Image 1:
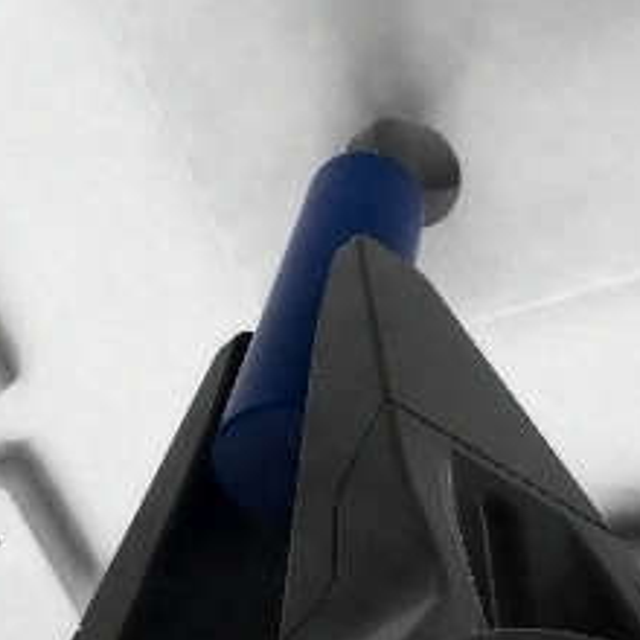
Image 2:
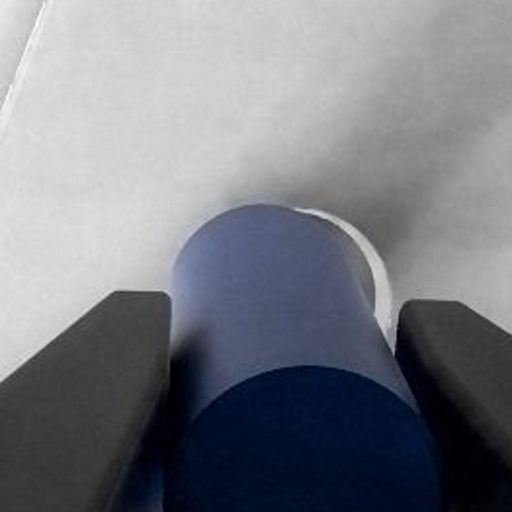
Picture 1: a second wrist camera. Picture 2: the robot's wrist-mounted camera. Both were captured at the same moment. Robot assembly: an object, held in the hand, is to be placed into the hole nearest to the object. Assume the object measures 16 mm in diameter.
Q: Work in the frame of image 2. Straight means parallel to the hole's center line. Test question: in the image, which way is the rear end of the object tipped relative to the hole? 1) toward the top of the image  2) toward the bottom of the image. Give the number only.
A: 2
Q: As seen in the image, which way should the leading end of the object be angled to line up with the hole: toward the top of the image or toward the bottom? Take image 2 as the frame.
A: bottom
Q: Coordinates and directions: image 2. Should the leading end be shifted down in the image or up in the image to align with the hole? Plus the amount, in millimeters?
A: Down, 0.9 mm
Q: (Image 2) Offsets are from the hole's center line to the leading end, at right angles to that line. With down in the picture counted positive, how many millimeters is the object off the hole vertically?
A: -0.9 mm
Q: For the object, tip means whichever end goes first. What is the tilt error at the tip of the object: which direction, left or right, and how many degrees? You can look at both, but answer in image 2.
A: Left, 2°
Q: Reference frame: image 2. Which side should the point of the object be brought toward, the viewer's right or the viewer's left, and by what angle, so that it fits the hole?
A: The viewer's right, 2°
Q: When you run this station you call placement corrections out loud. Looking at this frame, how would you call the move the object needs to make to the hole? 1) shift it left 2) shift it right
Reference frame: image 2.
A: 2
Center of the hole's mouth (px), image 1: [401, 173]
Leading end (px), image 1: [366, 201]
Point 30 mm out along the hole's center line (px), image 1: [326, 273]
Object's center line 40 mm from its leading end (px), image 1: [310, 406]
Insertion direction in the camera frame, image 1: [0.30, -0.31, 0.90]
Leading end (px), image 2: [261, 294]
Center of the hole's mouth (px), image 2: [297, 302]
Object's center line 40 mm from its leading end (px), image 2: [295, 452]
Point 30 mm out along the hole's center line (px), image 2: [316, 318]
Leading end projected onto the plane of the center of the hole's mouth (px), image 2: [259, 292]
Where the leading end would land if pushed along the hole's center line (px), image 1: [381, 183]
